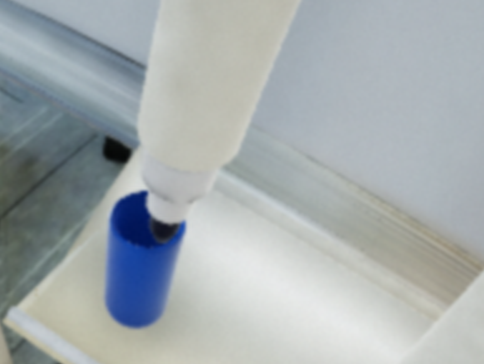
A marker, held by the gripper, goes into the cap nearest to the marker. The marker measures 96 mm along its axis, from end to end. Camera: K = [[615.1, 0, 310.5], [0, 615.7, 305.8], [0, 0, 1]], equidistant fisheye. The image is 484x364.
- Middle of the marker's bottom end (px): (161, 238)
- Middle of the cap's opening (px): (147, 219)
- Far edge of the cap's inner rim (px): (152, 194)
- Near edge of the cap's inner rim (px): (143, 246)
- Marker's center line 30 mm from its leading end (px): (209, 61)
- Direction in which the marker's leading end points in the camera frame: [-0.34, 0.45, 0.83]
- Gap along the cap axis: 0.0020 m
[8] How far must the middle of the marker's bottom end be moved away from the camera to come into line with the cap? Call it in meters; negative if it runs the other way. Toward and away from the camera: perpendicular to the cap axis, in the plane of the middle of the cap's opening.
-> +0.0043
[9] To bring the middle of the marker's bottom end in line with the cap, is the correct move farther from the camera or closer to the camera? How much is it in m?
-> Farther, 0.0043 m
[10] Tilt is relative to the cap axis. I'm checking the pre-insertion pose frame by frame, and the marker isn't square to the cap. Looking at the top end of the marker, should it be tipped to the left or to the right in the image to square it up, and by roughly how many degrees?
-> To the left, about 2.3°
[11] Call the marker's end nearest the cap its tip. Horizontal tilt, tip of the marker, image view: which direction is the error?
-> Left
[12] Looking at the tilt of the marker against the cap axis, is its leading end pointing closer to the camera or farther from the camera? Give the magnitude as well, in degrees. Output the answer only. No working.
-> Farther, 2.4 degrees
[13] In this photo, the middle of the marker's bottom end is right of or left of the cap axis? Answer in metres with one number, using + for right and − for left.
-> +0.0021
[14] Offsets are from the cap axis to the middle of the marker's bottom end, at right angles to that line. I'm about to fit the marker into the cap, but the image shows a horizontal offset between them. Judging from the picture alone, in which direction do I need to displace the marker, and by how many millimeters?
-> Left, 2.1 mm.
